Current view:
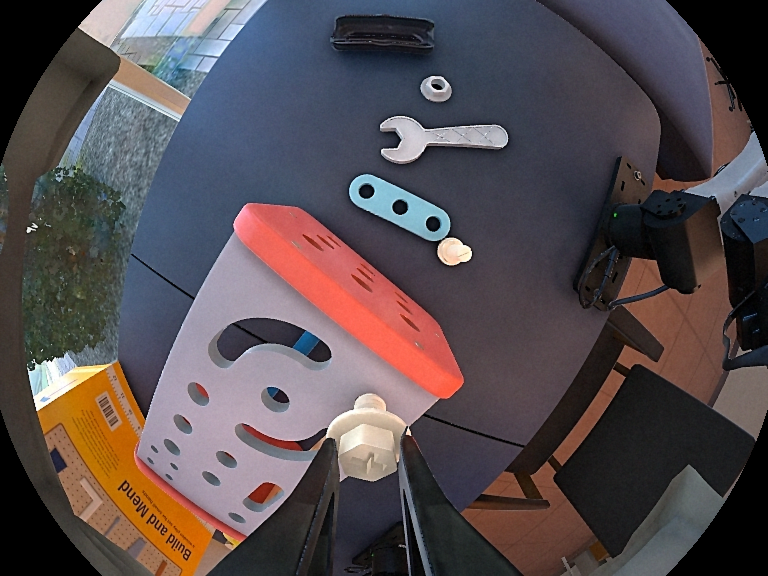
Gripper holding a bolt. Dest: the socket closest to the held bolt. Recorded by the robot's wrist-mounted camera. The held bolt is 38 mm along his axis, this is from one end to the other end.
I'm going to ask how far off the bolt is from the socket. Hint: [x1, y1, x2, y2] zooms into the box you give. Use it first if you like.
[310, 360, 430, 480]
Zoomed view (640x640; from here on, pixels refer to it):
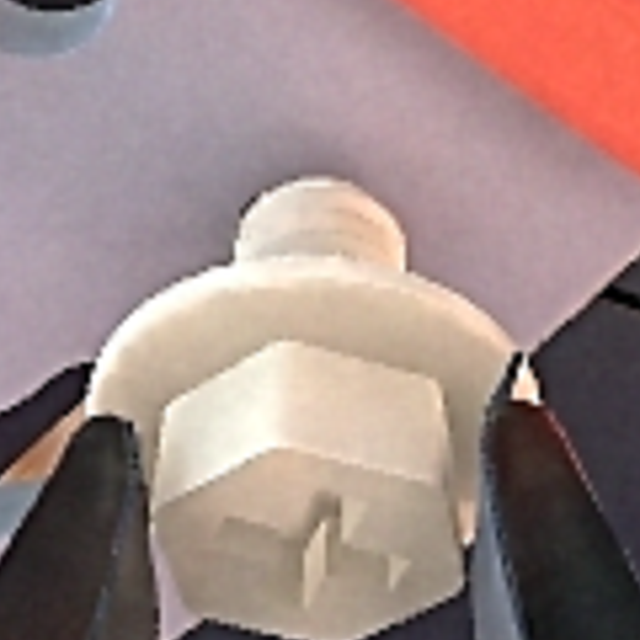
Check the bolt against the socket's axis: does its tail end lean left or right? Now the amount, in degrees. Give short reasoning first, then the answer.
Leading end at x=316, y=231
30 mm back along its center line: x=306, y=474
If it were straight, that would be at x=300, y=458
The difference has a component of 7.4 px right
At about 14.31 px/mm, that's 7.4 / 14.31 = 0.5 mm
Its tail end leans asin(0.5 / 30) = 1° that way, so its leading end points left
So: 1° right
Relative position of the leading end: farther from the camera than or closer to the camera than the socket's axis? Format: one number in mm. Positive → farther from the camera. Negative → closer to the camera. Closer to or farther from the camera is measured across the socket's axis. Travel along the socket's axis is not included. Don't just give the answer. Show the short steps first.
Leading end at x=316, y=231, socket at x=314, y=253
Gap along the axis ≈ 2.0 mm
Pushed straight in, it lands at x=317, y=219
Its miss has a component of 33.9 px closer to the camera
Scale that way ≈ 9.09 px/mm
Offset = 33.9 / 9.09 = 3.7 mm
So: -3.7
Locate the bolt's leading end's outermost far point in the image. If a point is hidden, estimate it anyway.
x=312, y=287
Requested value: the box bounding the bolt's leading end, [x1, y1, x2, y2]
[242, 172, 390, 287]
